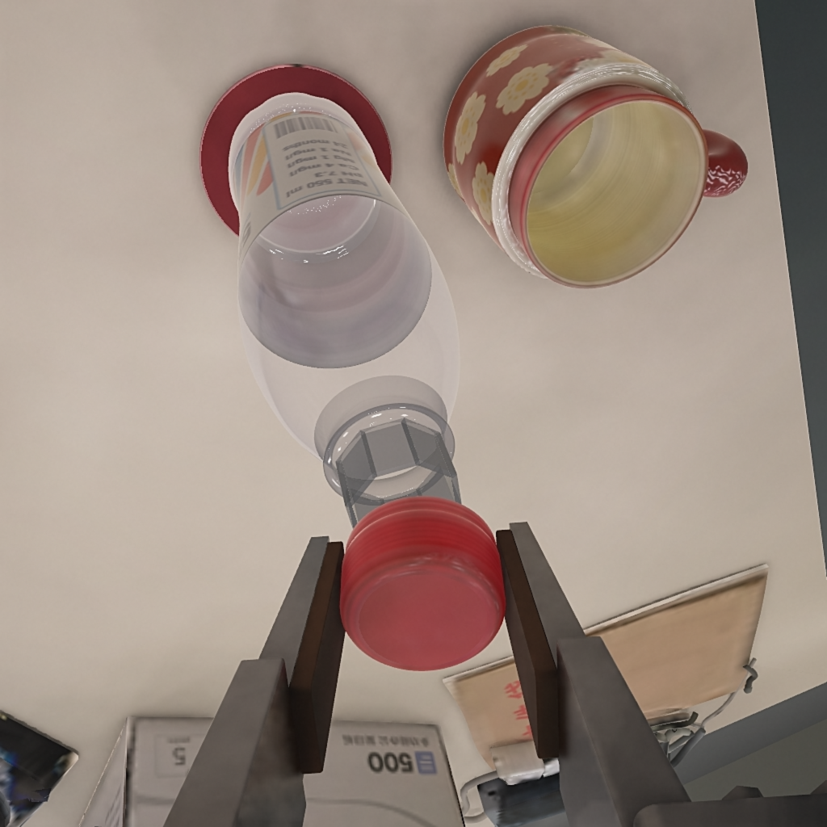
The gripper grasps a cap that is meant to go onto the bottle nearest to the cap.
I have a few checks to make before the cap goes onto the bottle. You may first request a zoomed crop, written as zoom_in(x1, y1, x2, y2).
zoom_in(290, 410, 580, 700)
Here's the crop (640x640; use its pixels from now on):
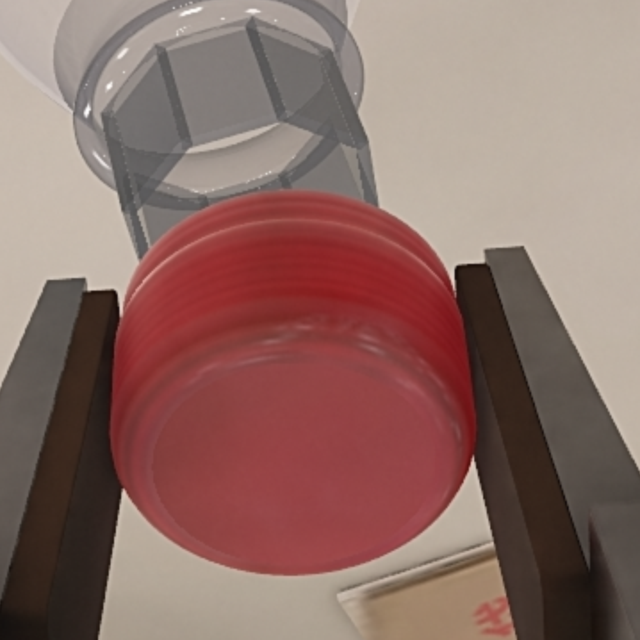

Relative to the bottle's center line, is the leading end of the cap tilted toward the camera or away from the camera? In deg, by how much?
Away, 13°

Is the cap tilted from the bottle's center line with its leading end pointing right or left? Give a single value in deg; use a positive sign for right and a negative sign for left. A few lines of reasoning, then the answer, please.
Leading end at (289, 320)
10 mm back along its center line: (292, 397)
If it were straight, that would be at (316, 407)
The difference has a component of 20.0 px left
At about 11.17 px/mm, that's 20.0 / 11.17 = 1.8 mm
Its tail end leans asin(1.8 / 10) = 10° that way, so its leading end points right
Answer: +10

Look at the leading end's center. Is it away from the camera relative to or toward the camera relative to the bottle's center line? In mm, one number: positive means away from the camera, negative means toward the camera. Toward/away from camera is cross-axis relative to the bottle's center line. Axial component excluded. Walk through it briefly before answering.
Leading end at (289, 320), bottle at (254, 209)
Gap along the axis ≈ 12.1 mm
Pushed straight on, it lands at (260, 227)
Its miss has a component of 18.3 px away from the camera
Scale that way ≈ 6.53 px/mm
Offset = 18.3 / 6.53 = 2.8 mm
Answer: +2.8
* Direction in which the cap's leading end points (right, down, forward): [-0.01, -0.49, 0.87]
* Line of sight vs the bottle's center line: 49°
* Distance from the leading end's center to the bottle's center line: 2.8 mm
